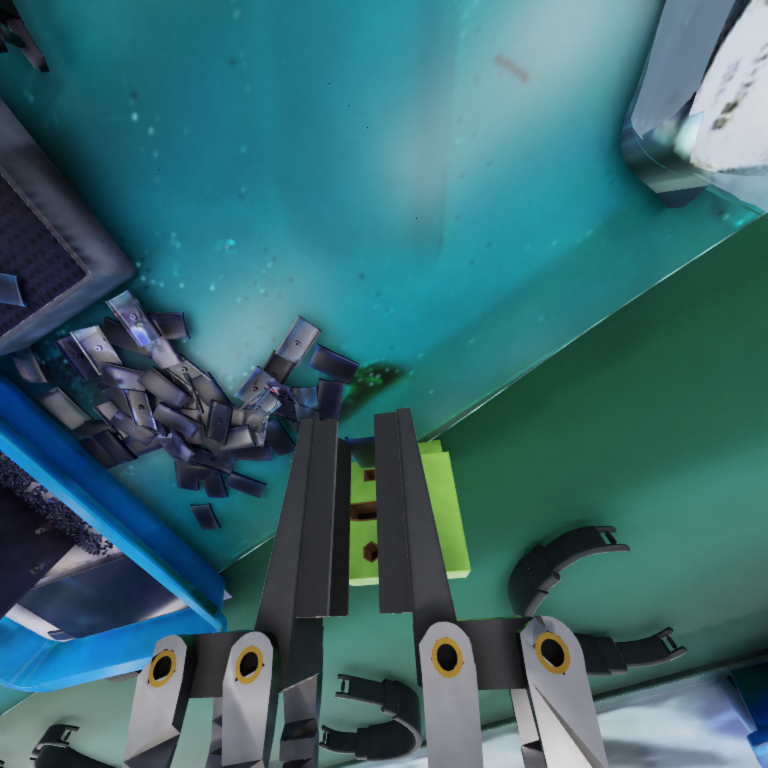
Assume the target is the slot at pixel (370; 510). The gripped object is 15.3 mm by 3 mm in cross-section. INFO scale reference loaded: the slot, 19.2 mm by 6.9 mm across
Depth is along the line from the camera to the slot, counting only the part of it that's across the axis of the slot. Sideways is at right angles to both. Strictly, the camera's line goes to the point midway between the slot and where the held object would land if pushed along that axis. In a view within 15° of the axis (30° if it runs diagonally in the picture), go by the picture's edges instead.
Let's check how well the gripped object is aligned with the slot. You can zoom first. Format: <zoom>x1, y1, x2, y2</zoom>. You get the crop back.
<zoom>320, 400, 440, 520</zoom>
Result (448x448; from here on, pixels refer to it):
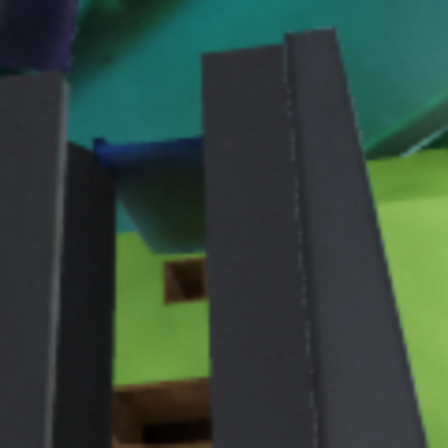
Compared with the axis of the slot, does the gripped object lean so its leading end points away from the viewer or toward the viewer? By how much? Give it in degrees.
0°
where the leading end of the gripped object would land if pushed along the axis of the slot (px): (232, 285)
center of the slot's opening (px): (188, 413)
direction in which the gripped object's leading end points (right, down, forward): [0.15, 0.58, 0.80]
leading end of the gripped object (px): (212, 243)
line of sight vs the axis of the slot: 18°
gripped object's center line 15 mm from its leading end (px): (189, 192)
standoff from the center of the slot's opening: 14.9 mm
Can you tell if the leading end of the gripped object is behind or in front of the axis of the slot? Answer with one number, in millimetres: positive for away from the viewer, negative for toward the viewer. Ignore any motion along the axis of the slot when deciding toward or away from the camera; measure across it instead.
10.5
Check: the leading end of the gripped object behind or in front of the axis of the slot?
behind
